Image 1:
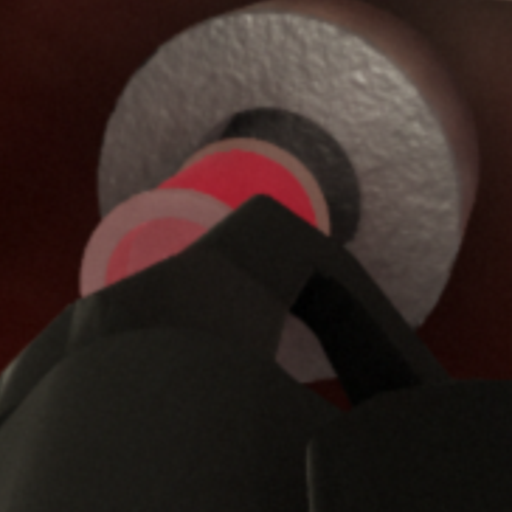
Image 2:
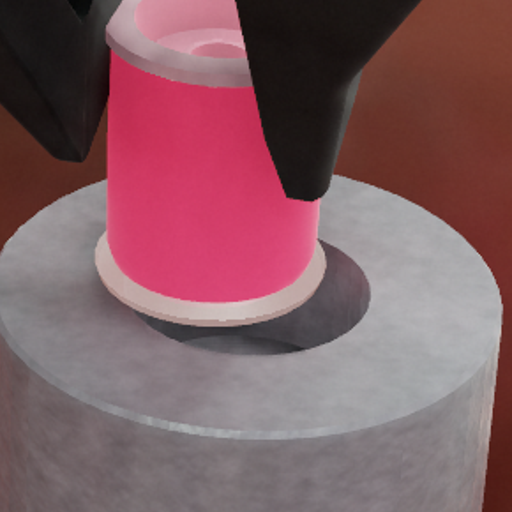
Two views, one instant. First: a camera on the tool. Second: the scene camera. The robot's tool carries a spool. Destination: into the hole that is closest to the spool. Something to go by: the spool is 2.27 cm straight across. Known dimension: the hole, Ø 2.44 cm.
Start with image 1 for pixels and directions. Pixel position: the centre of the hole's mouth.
(270, 198)
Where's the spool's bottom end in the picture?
(247, 221)
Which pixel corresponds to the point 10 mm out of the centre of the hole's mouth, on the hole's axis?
(249, 219)
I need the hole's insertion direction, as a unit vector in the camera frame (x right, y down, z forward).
[0.27, -0.06, 0.96]
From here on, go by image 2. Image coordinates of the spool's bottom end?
(210, 265)
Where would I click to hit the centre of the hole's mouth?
(247, 287)
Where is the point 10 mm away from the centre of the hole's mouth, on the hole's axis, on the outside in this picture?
(252, 200)
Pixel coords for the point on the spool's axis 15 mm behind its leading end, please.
(216, 133)
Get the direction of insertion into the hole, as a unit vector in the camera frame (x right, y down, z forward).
[-0.07, 0.88, 0.47]
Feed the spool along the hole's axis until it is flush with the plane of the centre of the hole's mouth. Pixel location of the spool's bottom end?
(209, 279)
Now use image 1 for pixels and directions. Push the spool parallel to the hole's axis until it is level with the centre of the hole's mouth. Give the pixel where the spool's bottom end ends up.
(251, 217)
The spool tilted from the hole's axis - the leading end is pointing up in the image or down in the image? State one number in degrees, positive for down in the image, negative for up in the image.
0
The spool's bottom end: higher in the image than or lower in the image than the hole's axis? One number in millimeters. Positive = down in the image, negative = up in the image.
3
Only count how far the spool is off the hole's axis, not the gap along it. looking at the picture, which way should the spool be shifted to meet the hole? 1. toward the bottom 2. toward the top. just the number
2
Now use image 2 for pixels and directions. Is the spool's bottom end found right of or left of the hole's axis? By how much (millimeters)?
4 mm left
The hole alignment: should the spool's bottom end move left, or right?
right
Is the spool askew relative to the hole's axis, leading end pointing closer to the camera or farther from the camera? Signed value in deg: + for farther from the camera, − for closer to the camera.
0
